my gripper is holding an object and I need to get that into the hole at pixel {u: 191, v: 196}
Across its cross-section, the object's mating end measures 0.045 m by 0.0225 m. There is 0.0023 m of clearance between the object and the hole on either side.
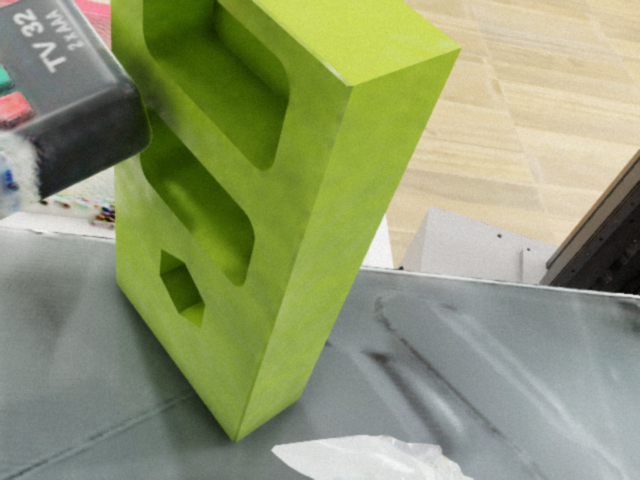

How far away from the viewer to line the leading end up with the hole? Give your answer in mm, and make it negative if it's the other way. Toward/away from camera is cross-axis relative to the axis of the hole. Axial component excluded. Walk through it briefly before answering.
Leading end at (112, 63), hole at (191, 196)
Gap along the axis ≈ 3.1 mm
Pushed straight in, it lands at (123, 61)
Its miss has a component of 16.2 px away from the viewer
Scale that way ≈ 1.64 px/mm
Offset = 16.2 / 1.64 = 9.9 mm
Answer: -9.9
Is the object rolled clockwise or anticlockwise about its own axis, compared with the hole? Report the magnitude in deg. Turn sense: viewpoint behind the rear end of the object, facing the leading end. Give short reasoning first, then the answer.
Across its leading end, its midline runs from (101, 32) to (121, 91)
Matched to the hole, that would run from (101, 32) to (121, 92)
So it's rolled about 1° clockwise
Answer: 1° clockwise
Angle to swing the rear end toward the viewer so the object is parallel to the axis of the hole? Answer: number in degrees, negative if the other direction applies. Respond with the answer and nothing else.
13
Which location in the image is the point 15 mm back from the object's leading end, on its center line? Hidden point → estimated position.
(55, 88)
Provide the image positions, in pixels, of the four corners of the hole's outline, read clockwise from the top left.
(141, 95), (258, 227), (241, 295), (139, 171)
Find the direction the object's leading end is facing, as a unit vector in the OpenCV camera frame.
[0.82, -0.48, 0.32]
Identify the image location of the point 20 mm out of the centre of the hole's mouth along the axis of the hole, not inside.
(119, 225)
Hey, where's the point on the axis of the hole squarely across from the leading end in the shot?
(181, 200)
